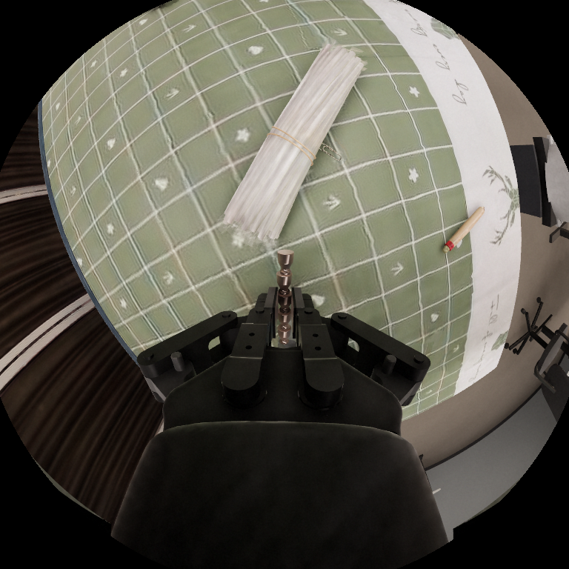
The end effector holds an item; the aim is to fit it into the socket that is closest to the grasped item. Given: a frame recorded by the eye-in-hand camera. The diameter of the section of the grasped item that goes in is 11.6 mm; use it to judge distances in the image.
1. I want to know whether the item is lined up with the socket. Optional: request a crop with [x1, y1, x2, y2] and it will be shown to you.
[240, 290, 340, 390]
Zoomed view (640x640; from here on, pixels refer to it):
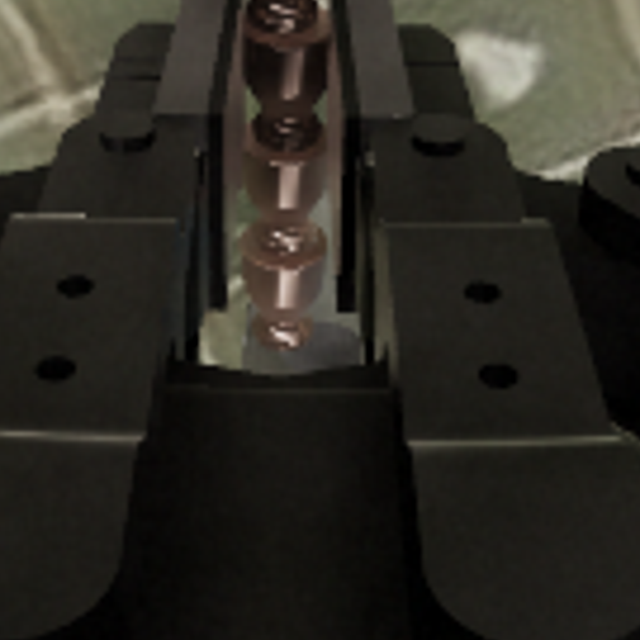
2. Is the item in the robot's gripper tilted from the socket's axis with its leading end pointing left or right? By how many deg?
4.5° right
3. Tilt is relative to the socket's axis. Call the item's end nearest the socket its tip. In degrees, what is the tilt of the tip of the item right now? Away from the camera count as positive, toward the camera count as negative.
+2.7°
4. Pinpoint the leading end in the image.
(282, 333)
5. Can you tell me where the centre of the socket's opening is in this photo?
(322, 348)
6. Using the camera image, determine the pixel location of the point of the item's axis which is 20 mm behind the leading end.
(283, 214)
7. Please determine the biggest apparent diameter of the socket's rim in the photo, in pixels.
89
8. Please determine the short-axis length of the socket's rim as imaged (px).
55
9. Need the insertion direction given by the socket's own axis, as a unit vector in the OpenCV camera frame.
[-0.09, 0.92, 0.39]
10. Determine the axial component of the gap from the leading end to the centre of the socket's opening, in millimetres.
3.7
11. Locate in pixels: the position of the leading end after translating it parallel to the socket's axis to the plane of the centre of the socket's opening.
(280, 354)
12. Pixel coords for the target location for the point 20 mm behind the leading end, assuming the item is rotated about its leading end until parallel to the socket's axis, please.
(296, 211)
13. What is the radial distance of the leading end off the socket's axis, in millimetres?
6.1
